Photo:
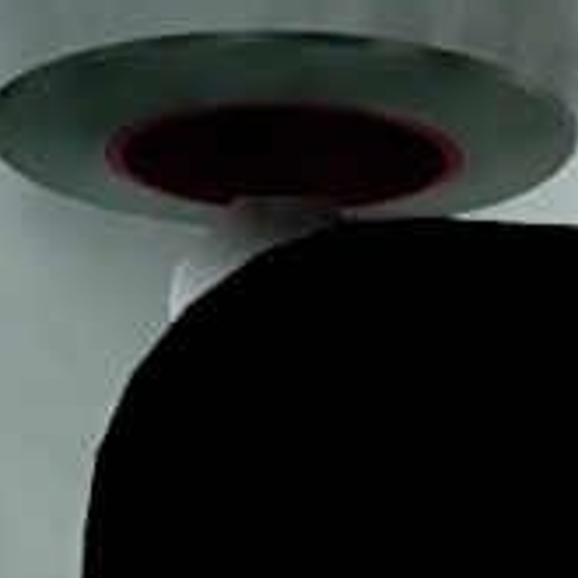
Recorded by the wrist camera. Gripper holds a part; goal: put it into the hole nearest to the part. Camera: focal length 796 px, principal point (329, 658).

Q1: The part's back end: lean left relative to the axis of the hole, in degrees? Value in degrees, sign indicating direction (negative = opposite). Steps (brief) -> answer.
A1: Leading end at (283, 196)
10 mm back along its center line: (285, 297)
If it were straight, that would be at (284, 296)
The difference has a component of 0.2 px right
At about 8.86 px/mm, that's 0.2 / 8.86 = 0.0 mm
Its back end leans asin(0.0 / 10) = 0° that way
So: 0
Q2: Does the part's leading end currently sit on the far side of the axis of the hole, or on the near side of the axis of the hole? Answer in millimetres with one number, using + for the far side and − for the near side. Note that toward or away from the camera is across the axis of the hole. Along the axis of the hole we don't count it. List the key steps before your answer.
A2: Leading end at (283, 196), hole at (286, 168)
Gap along the axis ≈ 3.6 mm
Pushed straight in, it lands at (282, 157)
Its miss has a component of 10.8 px to the near side
Scale that way ≈ 2.85 px/mm
Offset = 10.8 / 2.85 = 3.8 mm
So: -3.8
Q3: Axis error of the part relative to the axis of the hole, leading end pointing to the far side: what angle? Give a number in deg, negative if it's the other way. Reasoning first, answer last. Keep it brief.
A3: If it were straight, the part would be seen about 76° from end-on
It's seen about 91° from end-on
Its back end leans 91 - 76 = 15° to the far side, so its leading end points to the near side
So: -15
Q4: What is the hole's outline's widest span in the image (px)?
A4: 327
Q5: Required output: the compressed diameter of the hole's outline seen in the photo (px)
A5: 101
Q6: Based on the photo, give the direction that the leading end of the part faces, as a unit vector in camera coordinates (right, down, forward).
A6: [0.01, -0.86, -0.51]
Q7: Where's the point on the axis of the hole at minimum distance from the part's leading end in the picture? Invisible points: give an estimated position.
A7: (286, 205)
